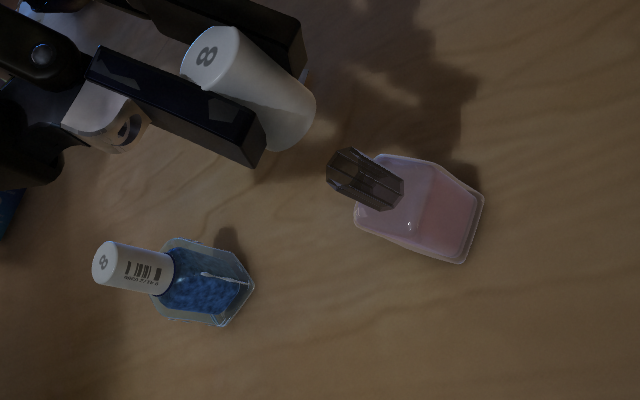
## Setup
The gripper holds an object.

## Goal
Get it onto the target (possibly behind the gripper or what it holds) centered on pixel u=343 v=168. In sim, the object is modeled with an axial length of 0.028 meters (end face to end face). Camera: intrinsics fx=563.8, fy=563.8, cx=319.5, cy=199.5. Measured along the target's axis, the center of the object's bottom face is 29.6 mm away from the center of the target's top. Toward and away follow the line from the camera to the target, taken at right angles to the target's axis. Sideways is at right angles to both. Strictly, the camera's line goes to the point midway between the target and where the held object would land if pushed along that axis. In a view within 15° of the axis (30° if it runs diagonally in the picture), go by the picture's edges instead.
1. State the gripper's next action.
Swing the object's tail end 6° toward the bottom of the picture, pivoting on its leading end. Move the object 4.1 mm toward the bottom of the picture and 2.1 mm to the far side. Then guide it straight on.
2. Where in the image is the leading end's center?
[286, 119]
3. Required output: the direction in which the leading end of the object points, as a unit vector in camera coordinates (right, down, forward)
[0.57, 0.38, 0.73]
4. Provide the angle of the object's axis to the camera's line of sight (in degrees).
50
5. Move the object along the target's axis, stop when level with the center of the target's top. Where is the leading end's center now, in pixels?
[355, 158]
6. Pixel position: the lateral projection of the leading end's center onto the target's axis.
[274, 131]
